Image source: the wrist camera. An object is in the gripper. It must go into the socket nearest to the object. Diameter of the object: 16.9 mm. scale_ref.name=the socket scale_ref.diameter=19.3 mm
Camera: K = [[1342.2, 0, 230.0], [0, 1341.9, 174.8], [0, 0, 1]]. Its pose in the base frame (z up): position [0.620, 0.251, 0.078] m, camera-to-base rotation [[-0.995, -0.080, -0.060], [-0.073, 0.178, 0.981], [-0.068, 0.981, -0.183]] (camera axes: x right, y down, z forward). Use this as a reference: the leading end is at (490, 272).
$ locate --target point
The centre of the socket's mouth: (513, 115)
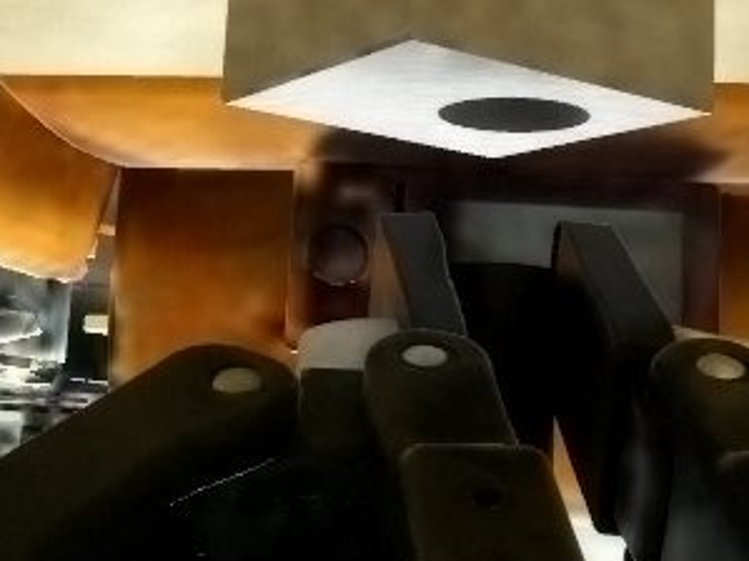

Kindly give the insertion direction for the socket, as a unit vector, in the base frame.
[0.00, 0.00, -1.00]

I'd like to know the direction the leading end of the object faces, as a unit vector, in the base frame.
[0.01, 0.05, -1.00]

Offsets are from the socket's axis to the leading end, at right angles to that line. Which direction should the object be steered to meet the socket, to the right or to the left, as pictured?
It should be steered to the right.

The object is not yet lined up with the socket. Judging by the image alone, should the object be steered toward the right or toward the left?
Toward the right

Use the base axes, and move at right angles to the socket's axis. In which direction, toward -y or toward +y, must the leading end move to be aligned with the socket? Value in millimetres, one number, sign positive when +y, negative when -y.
-0.5

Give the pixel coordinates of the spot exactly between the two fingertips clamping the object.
(487, 283)

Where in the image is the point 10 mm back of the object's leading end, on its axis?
(490, 351)

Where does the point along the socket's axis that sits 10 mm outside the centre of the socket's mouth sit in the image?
(510, 191)

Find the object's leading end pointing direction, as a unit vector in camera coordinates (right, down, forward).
[0.05, -0.97, 0.23]

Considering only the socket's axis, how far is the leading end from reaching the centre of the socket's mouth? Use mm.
20.5 mm

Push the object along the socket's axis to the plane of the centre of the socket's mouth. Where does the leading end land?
(495, 115)

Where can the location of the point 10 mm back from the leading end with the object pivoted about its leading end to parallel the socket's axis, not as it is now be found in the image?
(488, 352)

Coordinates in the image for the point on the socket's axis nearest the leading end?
(508, 273)
